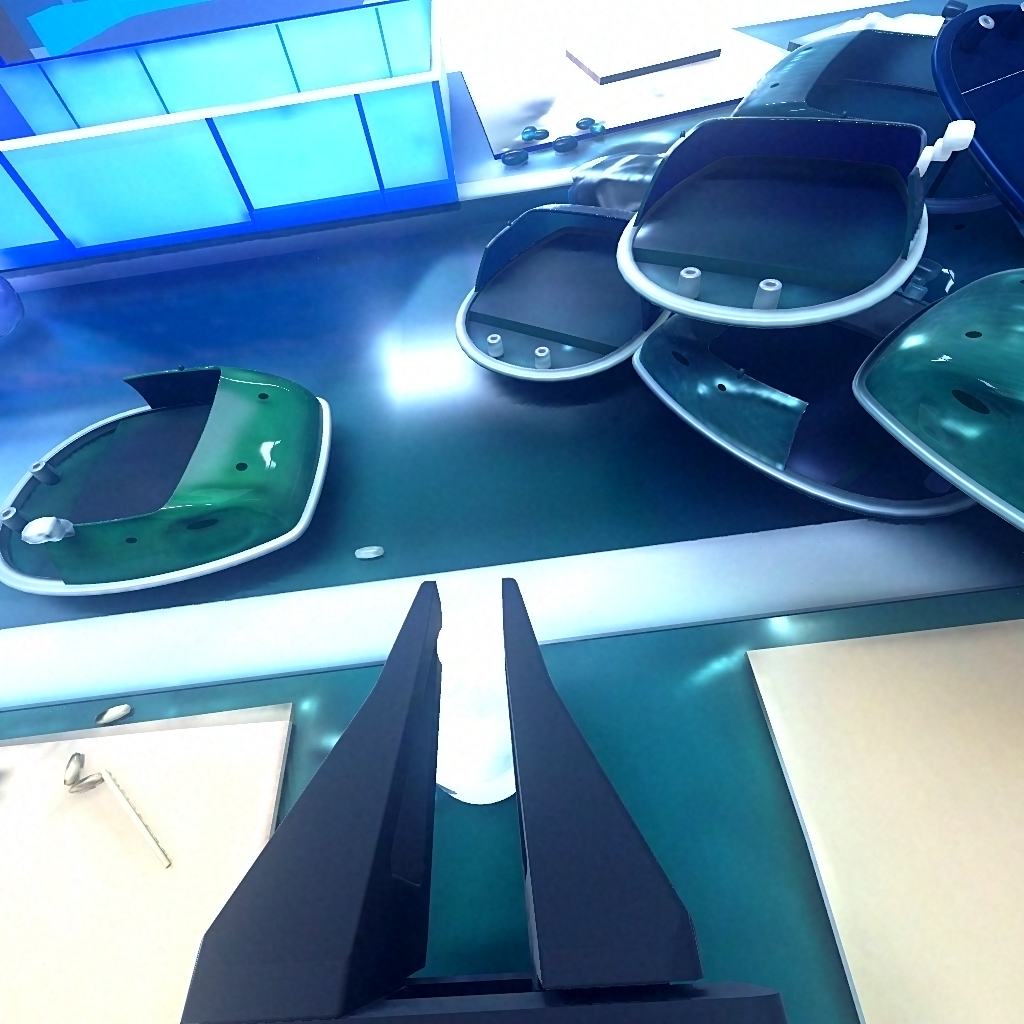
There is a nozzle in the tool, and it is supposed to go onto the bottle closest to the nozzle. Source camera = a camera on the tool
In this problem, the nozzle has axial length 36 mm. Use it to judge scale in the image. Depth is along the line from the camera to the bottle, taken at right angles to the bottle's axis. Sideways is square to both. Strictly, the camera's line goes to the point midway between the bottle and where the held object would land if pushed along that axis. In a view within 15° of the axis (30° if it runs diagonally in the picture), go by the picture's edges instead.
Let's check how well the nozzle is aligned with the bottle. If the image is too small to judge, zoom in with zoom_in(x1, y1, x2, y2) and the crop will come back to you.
zoom_in(330, 500, 560, 730)
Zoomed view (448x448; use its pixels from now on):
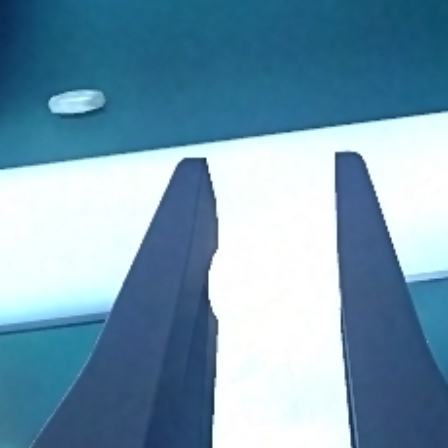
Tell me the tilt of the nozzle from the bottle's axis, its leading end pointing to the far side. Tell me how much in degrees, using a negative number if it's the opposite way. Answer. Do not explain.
16
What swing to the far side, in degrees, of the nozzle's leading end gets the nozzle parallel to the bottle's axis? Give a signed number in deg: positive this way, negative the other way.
-16
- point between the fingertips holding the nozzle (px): (273, 177)
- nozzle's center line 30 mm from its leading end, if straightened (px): (241, 194)
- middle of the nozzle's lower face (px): (282, 296)
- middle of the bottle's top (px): (239, 348)
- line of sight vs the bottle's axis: 23°
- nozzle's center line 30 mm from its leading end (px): (263, 264)
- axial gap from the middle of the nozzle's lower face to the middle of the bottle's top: 11.9 mm
